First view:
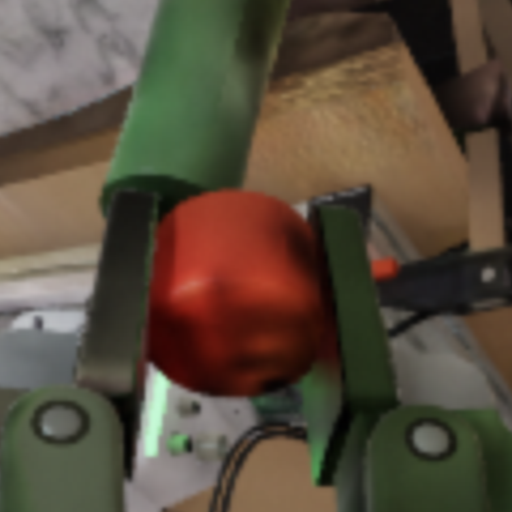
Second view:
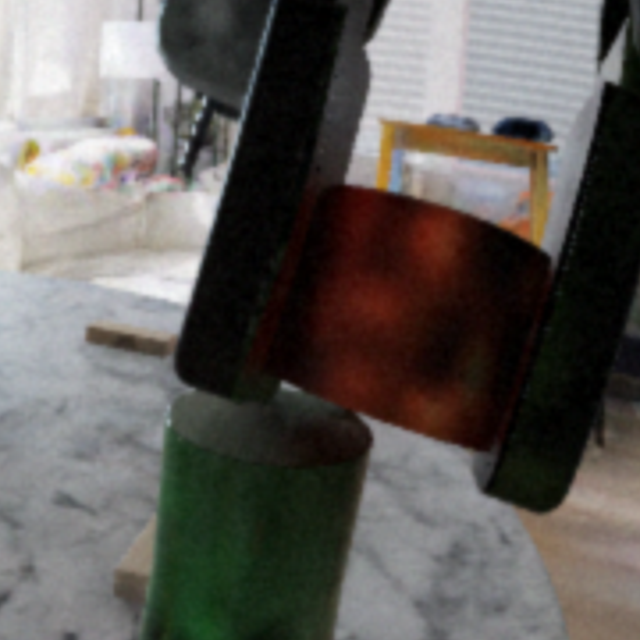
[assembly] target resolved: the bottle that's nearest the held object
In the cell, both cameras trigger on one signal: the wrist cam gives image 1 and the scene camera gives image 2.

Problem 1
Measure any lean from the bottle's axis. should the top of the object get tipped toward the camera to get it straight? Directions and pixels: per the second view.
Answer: yes
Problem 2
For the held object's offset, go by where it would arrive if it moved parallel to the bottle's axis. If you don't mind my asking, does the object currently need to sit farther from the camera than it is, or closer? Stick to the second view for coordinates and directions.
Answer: farther
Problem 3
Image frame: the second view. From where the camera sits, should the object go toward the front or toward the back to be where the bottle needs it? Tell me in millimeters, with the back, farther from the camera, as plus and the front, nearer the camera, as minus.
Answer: +2.2 mm
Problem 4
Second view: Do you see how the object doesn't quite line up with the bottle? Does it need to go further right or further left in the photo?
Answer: It needs to go further left.
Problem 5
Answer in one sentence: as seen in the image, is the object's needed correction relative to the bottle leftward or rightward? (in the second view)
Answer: Its needed correction is leftward.
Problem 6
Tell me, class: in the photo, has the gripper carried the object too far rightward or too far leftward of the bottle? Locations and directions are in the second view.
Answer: It has carried it too far rightward.
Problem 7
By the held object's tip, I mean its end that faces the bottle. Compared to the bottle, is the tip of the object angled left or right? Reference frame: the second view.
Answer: Left.
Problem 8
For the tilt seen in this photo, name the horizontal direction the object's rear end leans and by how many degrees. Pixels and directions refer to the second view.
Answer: Right, 10°
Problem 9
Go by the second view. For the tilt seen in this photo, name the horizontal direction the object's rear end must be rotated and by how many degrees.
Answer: Left, 10°
